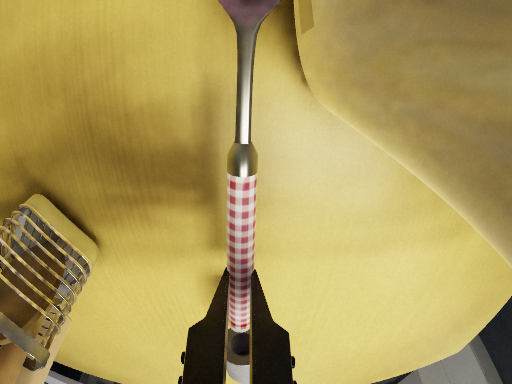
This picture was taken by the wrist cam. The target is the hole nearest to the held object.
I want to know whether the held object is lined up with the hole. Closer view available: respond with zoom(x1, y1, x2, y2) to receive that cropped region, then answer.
zoom(190, 250, 300, 360)
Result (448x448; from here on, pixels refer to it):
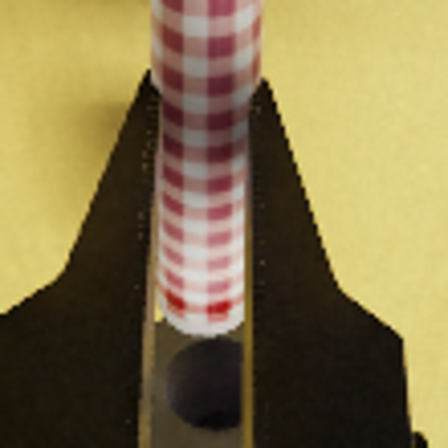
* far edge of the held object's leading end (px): [199, 262]
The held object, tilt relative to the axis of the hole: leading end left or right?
left
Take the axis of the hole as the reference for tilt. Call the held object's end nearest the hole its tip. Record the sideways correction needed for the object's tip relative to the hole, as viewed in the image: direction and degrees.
Right, 4°
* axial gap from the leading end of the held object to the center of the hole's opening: 22.8 mm
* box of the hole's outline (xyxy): [163, 338, 270, 430]
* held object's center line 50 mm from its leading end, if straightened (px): [173, 72]
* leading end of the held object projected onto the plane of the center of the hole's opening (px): [215, 367]
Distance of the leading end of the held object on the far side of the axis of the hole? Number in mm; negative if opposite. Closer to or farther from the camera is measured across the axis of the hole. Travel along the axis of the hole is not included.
+3.0
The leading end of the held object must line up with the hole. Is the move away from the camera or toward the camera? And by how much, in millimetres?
toward, 3.0 mm
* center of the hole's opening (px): [216, 383]
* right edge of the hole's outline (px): [270, 375]
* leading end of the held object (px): [205, 300]
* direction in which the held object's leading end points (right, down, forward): [-0.05, 0.87, 0.49]
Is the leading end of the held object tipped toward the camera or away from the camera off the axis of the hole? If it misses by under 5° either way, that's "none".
none
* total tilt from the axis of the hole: 4°
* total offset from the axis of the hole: 3.0 mm
